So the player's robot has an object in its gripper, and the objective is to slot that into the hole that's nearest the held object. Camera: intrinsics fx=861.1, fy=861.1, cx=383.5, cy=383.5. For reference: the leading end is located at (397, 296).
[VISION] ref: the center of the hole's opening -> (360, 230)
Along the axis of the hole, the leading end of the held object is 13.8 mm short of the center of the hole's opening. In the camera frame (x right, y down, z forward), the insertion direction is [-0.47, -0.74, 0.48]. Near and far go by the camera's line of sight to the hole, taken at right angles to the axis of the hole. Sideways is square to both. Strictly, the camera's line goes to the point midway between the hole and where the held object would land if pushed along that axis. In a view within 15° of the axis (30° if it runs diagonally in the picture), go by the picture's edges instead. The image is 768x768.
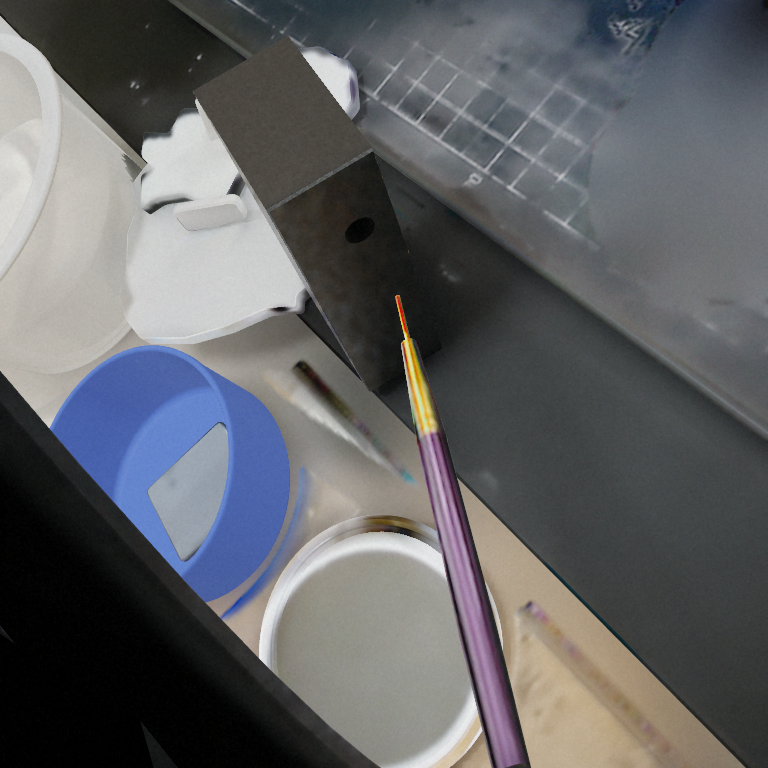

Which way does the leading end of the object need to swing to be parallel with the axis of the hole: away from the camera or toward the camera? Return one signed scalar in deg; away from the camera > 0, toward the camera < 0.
-12
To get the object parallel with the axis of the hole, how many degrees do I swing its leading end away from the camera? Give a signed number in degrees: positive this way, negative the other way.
-12
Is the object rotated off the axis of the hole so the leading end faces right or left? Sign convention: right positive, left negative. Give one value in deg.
15
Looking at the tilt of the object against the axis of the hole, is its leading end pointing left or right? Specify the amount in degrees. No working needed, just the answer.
right, 15 deg
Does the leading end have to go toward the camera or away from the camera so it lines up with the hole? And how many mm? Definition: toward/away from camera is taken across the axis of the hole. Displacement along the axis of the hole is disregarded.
toward, 8 mm
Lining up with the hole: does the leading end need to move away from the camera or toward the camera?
toward
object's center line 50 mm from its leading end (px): (446, 499)
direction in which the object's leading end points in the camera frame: [-0.16, -0.77, 0.61]
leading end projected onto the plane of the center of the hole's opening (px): (367, 252)
